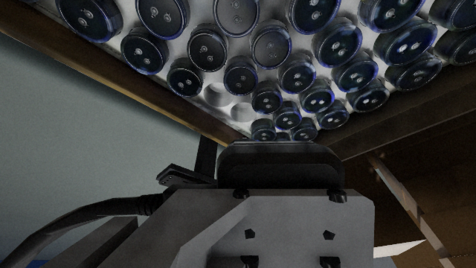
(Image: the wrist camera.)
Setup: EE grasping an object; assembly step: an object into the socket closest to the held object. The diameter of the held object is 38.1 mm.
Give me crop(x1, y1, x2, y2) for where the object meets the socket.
crop(170, 60, 290, 180)
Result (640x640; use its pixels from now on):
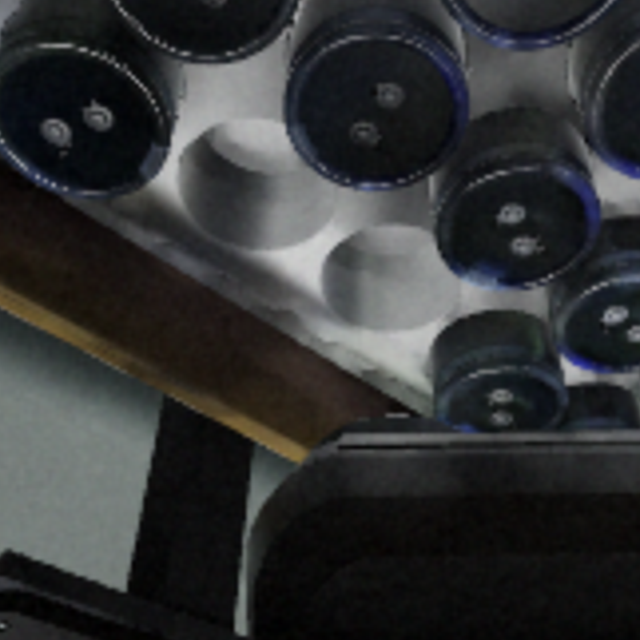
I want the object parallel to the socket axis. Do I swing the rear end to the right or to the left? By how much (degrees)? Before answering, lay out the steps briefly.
Leading end at (396,463)
10 mm back along its center line: (397,503)
If it were straight, that would be at (398,502)
The difference has a component of 0.6 px to the left
At about 4.8 px/mm, that's 0.6 / 4.8 = 0.1 mm
Its rear end leans asin(0.1 / 10) = 1° that way, so its leading end points to the right
Final answer: right, 1 deg
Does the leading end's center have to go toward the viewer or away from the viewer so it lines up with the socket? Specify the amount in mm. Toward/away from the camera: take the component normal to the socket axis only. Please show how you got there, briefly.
Leading end at (396,463), socket at (391,282)
Gap along the axis ≈ 67.4 mm
Pushed straight in, it lands at (391,255)
Its miss has a component of 27.3 px toward the viewer
Scale that way ≈ 2.79 px/mm
Offset = 27.3 / 2.79 = 9.8 mm
Final answer: away, 9.8 mm
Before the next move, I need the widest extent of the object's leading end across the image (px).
178 px
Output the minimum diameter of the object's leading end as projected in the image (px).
94 px
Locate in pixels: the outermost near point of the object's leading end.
(395,411)
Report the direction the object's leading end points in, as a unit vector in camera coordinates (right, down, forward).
[0.01, -0.80, 0.60]
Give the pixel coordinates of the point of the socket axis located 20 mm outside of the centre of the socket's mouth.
(393,335)
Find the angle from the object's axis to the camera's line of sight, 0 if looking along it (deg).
58 deg
